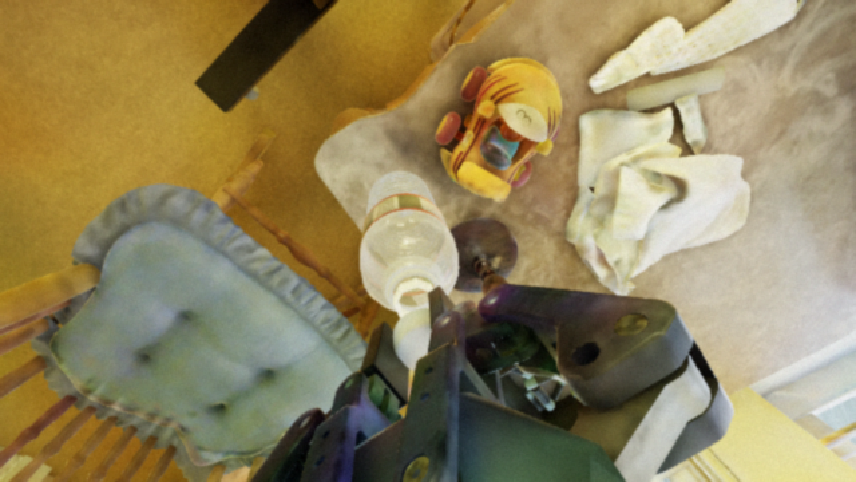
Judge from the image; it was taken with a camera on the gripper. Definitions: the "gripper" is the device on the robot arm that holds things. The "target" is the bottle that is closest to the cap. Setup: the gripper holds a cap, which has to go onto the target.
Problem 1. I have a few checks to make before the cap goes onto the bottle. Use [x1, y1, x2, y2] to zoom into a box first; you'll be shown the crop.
[370, 250, 510, 390]
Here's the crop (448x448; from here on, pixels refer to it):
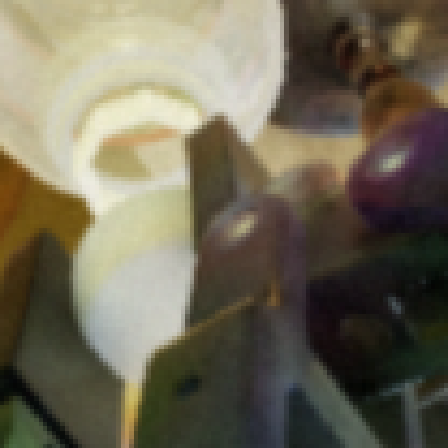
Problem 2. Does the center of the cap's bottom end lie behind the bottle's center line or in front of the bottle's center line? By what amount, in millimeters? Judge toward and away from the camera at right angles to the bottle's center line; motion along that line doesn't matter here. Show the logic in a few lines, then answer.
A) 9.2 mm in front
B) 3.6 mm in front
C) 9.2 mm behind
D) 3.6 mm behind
Leading end at (169, 267), bottle at (147, 174)
Gap along the axis ≈ 19.0 mm
Pushed straight on, it lands at (156, 191)
Its miss has a component of 18.5 px away from the viewer
Scale that way ≈ 5.2 px/mm
Offset = 18.5 / 5.2 = 3.6 mm
So: D
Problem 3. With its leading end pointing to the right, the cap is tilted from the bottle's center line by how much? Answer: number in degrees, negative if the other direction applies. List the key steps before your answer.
Leading end at (169, 267)
10 mm back along its center line: (178, 313)
If it were straight, that would be at (177, 313)
The difference has a component of 0.9 px to the right
At about 7.3 px/mm, that's 0.9 / 7.3 = 0.1 mm
Its rear end leans asin(0.1 / 10) = 1° that way, so its leading end points to the left
So: -1
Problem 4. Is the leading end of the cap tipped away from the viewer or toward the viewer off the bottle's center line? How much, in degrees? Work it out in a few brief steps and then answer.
If it were straight, the cap would be seen about 39° from end-on
It's seen about 39° from end-on
Its rear end leans 39 - 39 = 0°
So: 0 deg
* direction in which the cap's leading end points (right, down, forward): [-0.13, -0.39, 0.91]
